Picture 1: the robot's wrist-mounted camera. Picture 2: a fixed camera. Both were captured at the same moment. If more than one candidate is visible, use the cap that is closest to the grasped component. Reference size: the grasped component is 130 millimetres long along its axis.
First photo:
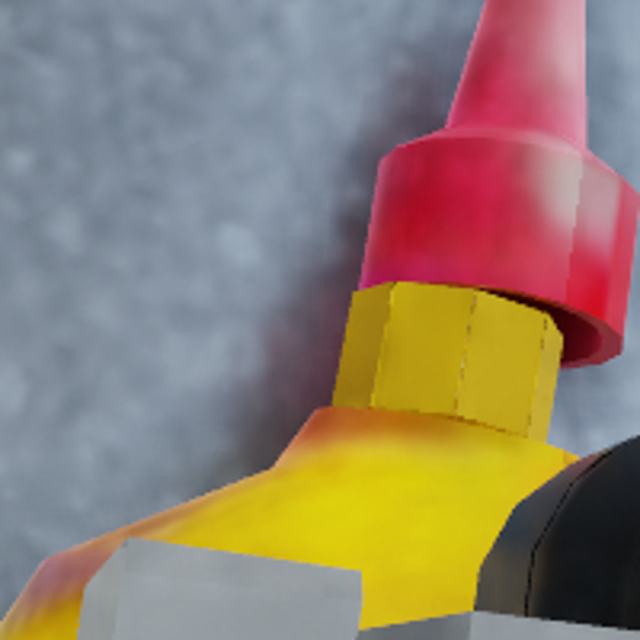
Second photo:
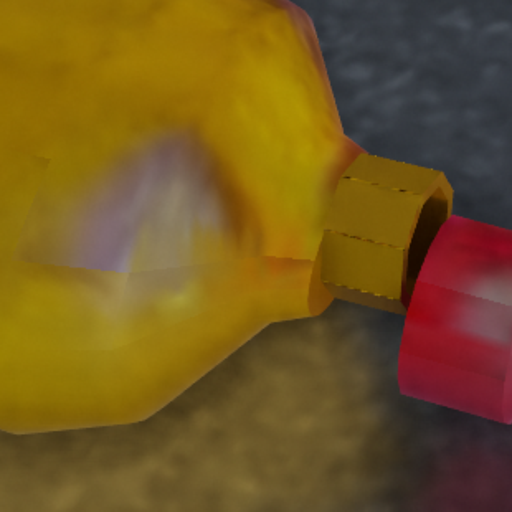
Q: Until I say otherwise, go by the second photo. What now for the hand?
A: Tilt the grasped component's rear end 2° toward the viewer, pivoting on its leading end. Shift the grasped component 5.8 mm toward the bottom of the picture and 2.7 mm away from the viewer. Then push it straight in.
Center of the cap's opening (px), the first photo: (490, 324)
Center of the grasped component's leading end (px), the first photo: (458, 315)
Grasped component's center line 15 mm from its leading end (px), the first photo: (422, 519)
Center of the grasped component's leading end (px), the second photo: (427, 244)
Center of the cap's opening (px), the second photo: (432, 305)
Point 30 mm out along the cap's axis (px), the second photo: (171, 230)
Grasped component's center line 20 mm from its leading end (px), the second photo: (251, 201)
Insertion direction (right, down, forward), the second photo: [0.94, 0.22, -0.25]
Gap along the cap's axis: 1.6 mm
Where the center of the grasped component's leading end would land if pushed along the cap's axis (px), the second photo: (441, 248)
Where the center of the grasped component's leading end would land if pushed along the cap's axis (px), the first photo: (461, 294)
